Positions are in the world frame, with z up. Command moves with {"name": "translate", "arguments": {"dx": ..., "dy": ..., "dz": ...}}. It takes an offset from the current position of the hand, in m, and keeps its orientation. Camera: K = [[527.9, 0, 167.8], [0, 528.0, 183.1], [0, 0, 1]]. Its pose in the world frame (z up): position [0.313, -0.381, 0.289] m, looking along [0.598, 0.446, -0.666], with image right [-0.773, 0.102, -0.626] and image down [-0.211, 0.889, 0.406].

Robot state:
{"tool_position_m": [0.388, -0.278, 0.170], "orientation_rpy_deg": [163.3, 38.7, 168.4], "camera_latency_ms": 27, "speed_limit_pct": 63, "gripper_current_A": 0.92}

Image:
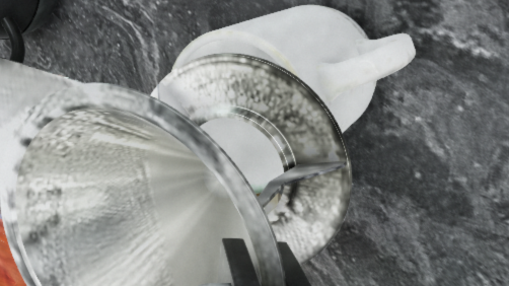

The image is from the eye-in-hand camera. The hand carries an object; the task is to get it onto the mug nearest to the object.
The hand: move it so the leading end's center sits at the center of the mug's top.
{"name": "translate", "arguments": {"dx": 0.015, "dy": -0.014, "dz": -0.024}}
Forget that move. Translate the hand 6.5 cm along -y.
{"name": "translate", "arguments": {"dx": 0.000, "dy": -0.065, "dz": 0.000}}
